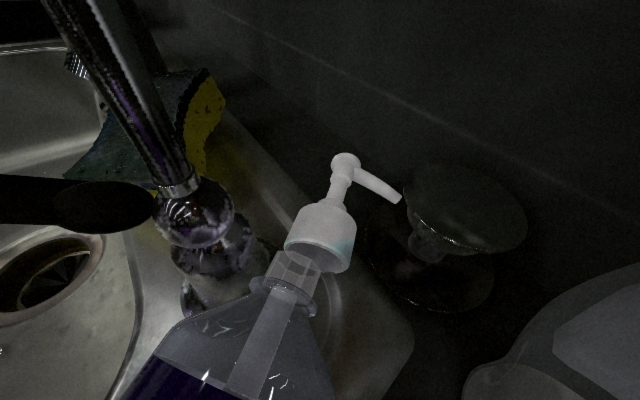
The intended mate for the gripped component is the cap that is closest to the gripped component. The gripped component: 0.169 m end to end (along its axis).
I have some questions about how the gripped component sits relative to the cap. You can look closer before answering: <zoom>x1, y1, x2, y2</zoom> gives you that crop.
<zoom>170, 170, 400, 400</zoom>
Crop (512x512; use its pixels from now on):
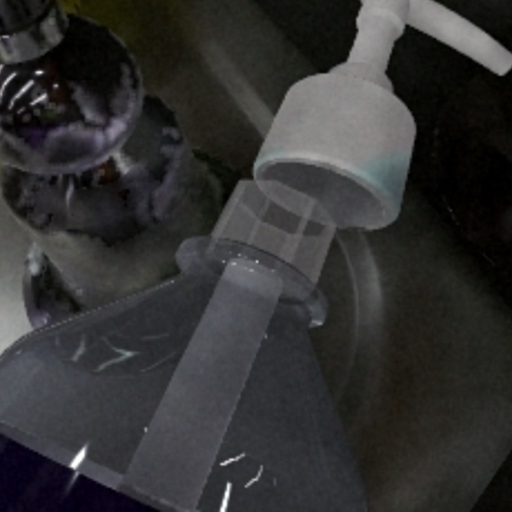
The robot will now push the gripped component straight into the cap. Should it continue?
No. Tilt the gripped component's rear end 3° right and 5° away from the camera, pivoting on its leading end. Shift the gripped component 5.1 mm right and 6.6 mm towards the camera. Then guide it straight in.
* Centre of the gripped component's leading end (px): x=283, y=211
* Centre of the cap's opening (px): x=322, y=195
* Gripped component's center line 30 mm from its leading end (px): x=192, y=419
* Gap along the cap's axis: 2.1 mm
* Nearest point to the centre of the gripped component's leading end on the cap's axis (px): x=318, y=207
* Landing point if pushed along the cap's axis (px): x=287, y=199
